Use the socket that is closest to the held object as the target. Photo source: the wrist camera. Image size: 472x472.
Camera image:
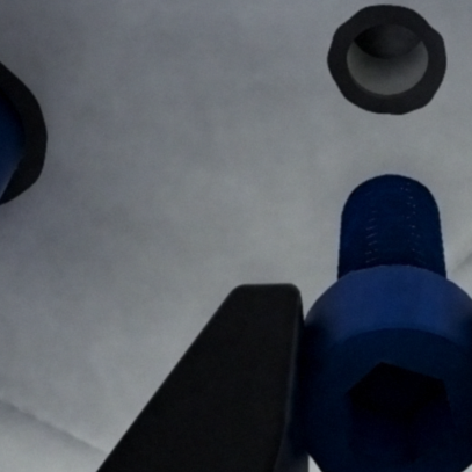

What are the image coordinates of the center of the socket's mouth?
(387, 62)
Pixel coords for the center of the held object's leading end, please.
(390, 215)
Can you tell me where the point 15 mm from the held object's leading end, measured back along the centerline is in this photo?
(393, 305)
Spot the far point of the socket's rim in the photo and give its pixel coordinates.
(388, 99)
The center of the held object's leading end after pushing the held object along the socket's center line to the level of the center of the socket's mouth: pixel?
(388, 61)
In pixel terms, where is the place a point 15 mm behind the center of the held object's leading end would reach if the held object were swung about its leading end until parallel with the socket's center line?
(392, 329)
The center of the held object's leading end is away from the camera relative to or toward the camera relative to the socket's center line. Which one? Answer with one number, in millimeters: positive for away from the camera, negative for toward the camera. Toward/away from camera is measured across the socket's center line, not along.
-0.1
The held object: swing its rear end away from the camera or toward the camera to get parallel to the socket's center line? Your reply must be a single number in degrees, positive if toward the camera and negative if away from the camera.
-8.1
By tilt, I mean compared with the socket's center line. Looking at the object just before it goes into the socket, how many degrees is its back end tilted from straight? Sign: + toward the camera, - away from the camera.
+8.1°
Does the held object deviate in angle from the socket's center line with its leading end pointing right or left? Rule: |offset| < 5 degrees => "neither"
neither
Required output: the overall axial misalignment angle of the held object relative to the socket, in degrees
8.2
